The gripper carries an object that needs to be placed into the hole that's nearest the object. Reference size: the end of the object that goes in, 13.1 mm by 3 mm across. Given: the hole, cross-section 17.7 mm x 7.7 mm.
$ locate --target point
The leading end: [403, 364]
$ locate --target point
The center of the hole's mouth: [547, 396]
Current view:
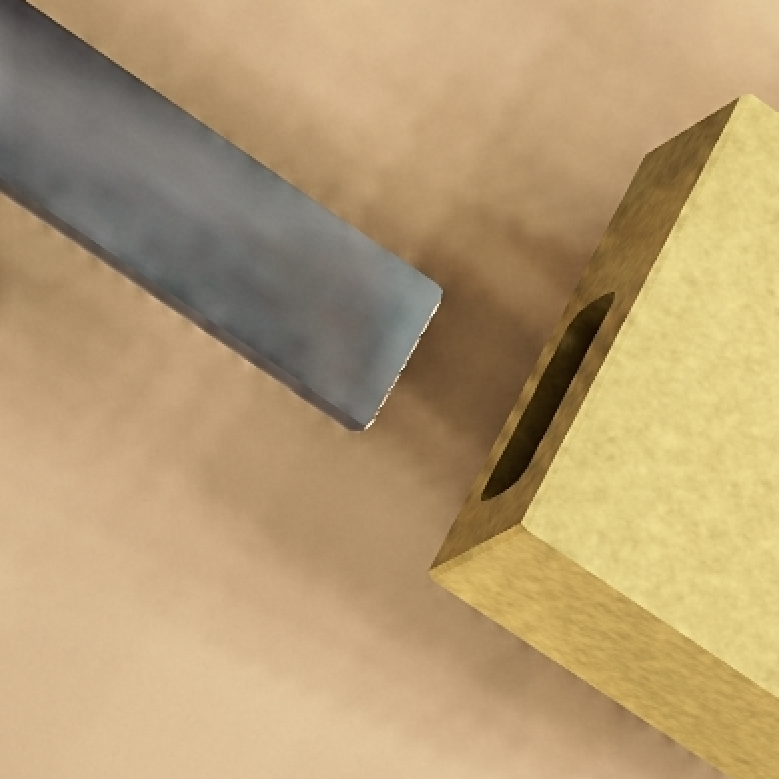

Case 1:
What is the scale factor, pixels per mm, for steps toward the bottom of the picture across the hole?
13.9
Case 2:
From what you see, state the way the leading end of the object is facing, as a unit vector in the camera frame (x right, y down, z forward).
[0.78, 0.55, 0.31]
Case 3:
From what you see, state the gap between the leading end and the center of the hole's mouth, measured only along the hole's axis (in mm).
8 mm
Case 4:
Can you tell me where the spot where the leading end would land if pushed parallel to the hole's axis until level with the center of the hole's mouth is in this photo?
[492, 423]
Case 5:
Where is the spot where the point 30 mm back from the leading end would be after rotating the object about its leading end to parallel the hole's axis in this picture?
[63, 134]
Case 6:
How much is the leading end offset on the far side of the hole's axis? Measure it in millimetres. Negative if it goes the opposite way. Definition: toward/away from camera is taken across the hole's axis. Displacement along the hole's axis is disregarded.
+9
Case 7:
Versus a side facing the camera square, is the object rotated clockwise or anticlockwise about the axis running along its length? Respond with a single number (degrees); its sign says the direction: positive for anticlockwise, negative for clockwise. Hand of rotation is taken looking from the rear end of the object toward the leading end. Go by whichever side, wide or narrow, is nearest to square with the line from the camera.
+23
